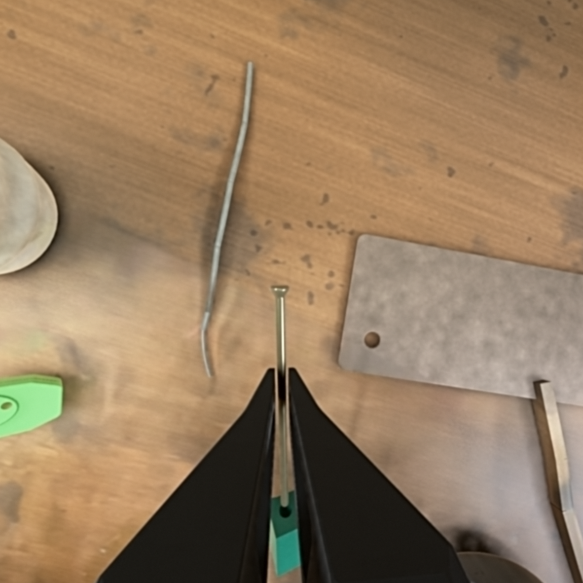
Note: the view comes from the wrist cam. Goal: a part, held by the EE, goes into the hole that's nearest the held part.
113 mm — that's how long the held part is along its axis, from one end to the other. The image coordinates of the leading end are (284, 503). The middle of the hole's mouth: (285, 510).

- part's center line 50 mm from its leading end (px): (282, 420)
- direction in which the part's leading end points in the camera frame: [0.01, 0.97, 0.23]
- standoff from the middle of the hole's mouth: 7.7 mm
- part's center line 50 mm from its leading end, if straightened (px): (283, 423)
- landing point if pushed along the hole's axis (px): (284, 513)
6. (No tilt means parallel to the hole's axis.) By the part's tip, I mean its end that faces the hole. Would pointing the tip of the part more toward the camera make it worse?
Yes
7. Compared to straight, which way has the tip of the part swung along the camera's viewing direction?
Toward the camera
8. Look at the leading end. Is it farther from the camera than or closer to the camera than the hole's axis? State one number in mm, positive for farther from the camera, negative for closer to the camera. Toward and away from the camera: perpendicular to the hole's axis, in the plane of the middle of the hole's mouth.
-1.7
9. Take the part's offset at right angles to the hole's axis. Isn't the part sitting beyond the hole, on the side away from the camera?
No
